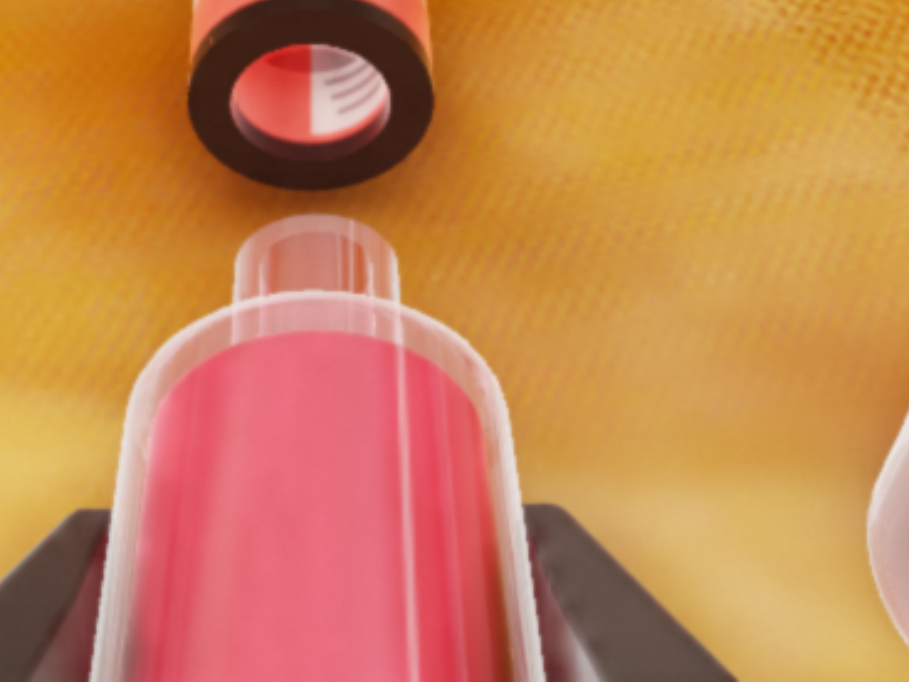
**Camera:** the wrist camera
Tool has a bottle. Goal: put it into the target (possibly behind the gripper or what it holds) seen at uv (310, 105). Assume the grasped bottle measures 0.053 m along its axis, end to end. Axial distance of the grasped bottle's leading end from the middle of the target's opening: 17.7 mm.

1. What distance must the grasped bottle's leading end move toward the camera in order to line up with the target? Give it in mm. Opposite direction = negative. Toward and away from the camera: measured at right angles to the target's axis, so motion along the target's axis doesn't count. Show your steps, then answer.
Leading end at (316, 269), target at (310, 105)
Gap along the axis ≈ 17.7 mm
Pushed straight in, it lands at (315, 118)
Its miss has a component of 13.1 px away from the camera
Scale that way ≈ 8.31 px/mm
Offset = 13.1 / 8.31 = 1.6 mm
So: +1.6
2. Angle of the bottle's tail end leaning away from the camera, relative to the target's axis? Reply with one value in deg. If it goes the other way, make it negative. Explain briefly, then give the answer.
If it were straight, the bottle would be seen about 49° from end-on
It's seen about 49° from end-on
Its tail end leans 49 - 49 = 0°
So: 0
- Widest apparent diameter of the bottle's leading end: 162 px
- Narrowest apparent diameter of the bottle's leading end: 108 px
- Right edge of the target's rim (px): (391, 104)
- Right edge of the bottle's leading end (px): (397, 269)
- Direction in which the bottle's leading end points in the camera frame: [0.01, -0.67, 0.74]
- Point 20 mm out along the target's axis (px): (311, 278)
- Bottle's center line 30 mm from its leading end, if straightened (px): (318, 613)
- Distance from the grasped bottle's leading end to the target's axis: 1.6 mm
